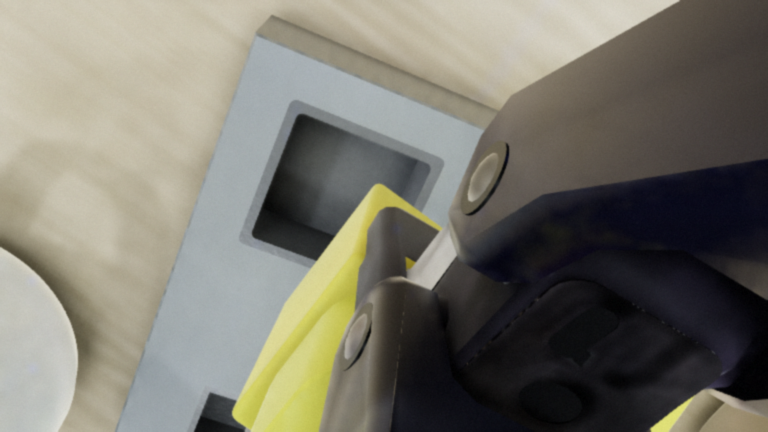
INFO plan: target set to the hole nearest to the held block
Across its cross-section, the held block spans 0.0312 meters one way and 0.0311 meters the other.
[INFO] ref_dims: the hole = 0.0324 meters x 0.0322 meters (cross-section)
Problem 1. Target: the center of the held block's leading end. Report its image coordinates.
(396, 293)
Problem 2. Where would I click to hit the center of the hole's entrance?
(340, 201)
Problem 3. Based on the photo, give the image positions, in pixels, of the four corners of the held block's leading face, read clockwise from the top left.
(377, 180), (514, 280), (412, 398), (281, 307)
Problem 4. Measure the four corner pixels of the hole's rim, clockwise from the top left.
(298, 111), (433, 165), (377, 283), (249, 236)
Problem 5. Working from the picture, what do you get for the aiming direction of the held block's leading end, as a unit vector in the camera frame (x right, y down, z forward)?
[0.06, -0.28, 0.96]
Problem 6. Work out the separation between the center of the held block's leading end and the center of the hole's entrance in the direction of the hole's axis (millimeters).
36.1 mm
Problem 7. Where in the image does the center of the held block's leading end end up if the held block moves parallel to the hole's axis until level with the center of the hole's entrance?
(389, 220)
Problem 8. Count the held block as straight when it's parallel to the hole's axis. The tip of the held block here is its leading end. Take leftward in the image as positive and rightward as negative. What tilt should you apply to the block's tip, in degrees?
5°
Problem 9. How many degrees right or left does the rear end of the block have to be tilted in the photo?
5° right.
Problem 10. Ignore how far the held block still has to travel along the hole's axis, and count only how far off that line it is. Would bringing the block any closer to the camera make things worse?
No
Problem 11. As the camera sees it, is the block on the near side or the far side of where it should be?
the far side
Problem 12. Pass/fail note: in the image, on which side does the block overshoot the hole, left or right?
Right
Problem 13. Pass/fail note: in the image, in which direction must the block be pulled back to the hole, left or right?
Left
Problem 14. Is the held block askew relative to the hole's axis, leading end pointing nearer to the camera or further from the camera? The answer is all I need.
further
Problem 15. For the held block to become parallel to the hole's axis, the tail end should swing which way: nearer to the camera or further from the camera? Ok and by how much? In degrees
further, 6 degrees
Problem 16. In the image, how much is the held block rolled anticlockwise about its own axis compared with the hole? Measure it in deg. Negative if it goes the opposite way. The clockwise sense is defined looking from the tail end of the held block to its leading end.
-13
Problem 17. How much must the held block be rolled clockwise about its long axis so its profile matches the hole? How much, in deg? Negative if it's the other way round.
-13
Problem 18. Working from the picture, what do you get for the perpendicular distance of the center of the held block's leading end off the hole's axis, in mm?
12.3 mm
